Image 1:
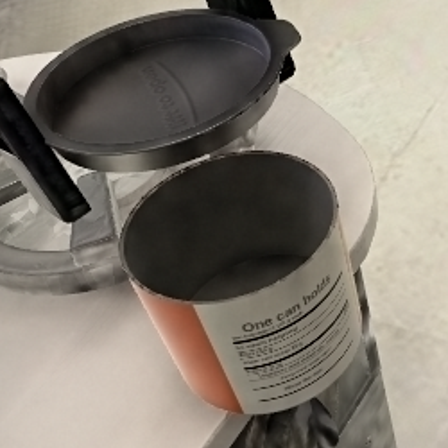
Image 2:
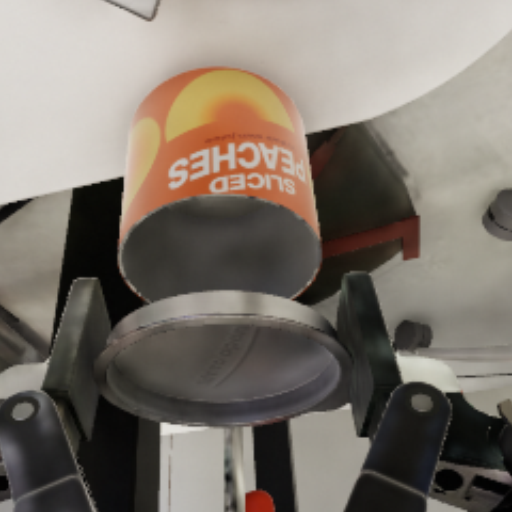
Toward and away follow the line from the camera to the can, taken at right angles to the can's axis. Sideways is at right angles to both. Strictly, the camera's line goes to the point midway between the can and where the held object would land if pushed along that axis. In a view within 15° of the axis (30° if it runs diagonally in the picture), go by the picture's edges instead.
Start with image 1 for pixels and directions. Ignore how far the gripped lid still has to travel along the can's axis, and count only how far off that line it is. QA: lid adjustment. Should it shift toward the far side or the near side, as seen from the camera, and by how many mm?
Near side, 10.0 mm
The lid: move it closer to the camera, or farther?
Closer
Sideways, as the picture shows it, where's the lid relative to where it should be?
Too far left
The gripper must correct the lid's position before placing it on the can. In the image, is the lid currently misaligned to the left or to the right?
To the left
